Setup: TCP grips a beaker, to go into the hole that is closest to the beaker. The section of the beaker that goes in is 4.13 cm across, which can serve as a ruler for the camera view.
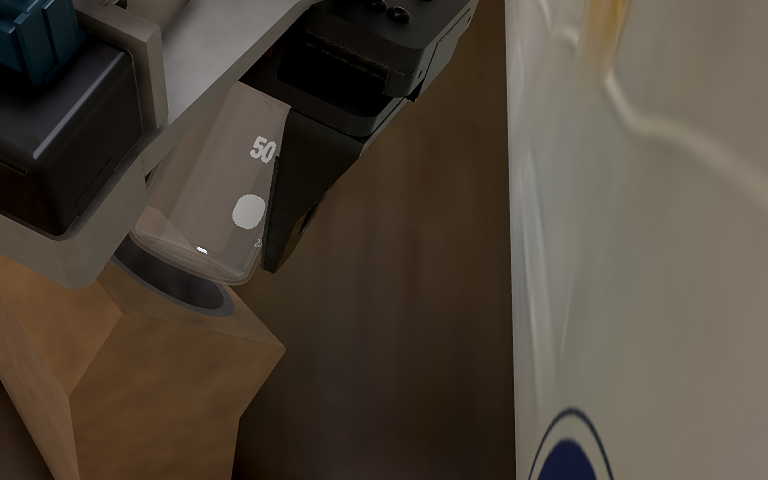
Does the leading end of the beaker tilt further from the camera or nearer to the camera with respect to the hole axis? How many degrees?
nearer, 7°

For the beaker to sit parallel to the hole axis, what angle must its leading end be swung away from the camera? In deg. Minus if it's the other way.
7

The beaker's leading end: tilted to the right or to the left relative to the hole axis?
right

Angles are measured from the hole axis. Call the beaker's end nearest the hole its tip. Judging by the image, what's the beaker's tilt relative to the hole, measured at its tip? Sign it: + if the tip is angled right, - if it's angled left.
8°

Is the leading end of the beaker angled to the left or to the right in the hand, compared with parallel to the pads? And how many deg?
0°
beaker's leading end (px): (185, 261)
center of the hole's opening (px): (166, 268)
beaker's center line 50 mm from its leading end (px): (252, 115)
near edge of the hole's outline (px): (153, 286)
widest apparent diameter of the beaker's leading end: 126 px
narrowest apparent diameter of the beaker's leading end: 20 px
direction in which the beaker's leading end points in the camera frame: [-0.43, 0.90, 0.05]
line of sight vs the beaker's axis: 81°
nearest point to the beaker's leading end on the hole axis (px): (175, 254)
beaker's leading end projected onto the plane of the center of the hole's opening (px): (175, 276)
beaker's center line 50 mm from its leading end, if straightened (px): (272, 128)
